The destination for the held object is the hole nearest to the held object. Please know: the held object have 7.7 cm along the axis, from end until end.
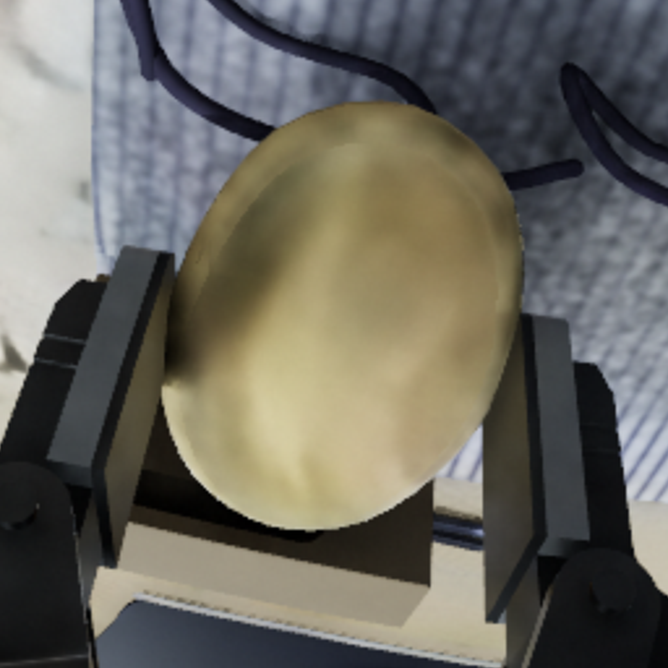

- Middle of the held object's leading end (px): [275, 521]
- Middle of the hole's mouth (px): [218, 505]
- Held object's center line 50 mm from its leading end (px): [354, 286]
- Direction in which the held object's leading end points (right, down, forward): [-0.34, 0.74, 0.58]
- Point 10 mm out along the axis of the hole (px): [227, 476]
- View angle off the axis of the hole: 31°
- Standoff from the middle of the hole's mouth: 10.2 mm
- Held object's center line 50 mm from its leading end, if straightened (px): [354, 326]
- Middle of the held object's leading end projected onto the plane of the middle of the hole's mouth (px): [264, 549]

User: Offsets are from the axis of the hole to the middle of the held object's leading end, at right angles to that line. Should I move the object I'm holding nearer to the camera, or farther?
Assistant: I should move it farther.

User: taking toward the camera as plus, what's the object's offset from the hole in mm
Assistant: +5.3 mm

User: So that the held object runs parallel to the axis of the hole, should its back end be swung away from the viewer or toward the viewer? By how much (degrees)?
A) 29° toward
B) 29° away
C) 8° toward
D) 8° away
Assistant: C
